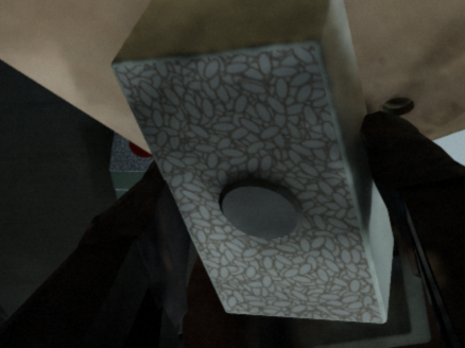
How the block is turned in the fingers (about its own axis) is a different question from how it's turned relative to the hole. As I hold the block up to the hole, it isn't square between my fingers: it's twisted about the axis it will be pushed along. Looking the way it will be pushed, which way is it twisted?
Clockwise
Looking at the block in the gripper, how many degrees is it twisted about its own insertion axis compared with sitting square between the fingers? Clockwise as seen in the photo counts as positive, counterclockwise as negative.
12°
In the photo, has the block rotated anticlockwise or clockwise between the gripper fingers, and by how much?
It has rotated 12° clockwise between the fingers.
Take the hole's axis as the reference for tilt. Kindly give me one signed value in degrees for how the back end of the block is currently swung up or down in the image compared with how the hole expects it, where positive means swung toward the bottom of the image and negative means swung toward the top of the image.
-15°
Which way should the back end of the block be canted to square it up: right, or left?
It should be canted left.
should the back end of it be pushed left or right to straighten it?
left
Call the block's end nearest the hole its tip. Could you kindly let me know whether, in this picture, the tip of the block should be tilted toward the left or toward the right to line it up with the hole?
The tip should be tilted toward the right.
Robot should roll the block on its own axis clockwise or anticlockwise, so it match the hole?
anticlockwise
